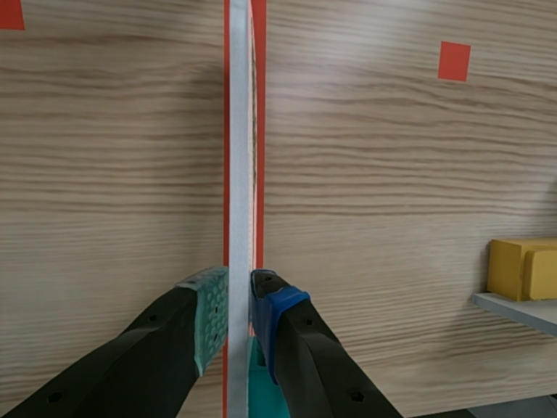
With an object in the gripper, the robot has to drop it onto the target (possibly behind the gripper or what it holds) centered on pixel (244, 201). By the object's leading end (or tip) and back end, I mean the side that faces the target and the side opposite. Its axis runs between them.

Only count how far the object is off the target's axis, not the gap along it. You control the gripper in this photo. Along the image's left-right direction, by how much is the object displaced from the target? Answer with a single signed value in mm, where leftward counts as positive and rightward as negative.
-1 mm
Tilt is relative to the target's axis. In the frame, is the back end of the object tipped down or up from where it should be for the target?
up
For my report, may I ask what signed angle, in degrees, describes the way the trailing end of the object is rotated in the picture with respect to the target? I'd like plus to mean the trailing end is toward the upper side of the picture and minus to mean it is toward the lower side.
+7.9°
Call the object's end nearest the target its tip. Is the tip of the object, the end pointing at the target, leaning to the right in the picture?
Yes
